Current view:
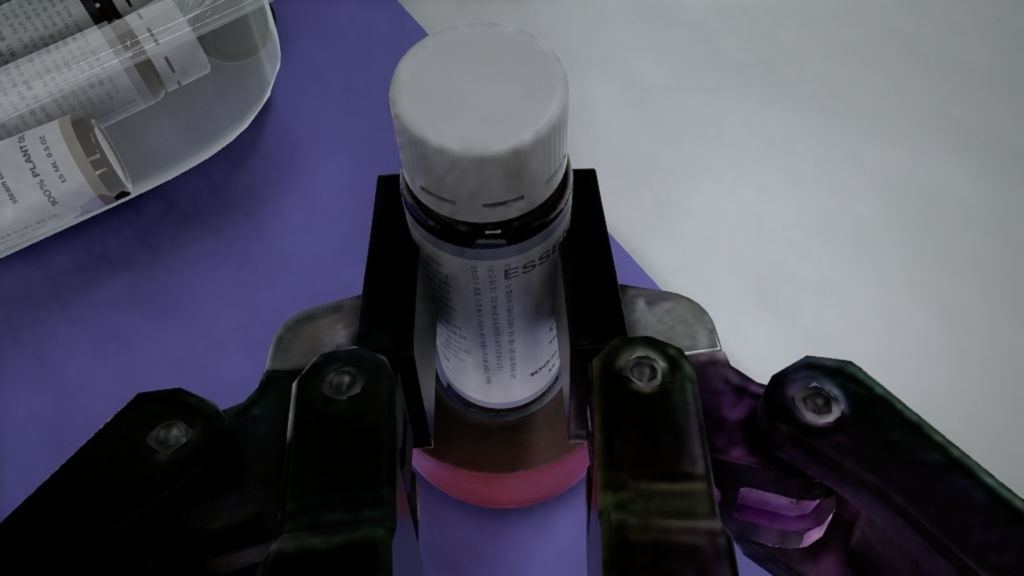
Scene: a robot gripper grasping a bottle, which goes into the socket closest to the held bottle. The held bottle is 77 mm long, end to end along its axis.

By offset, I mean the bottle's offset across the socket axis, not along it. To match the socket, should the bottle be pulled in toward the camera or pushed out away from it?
Pushed out
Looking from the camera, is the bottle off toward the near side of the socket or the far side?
Near side
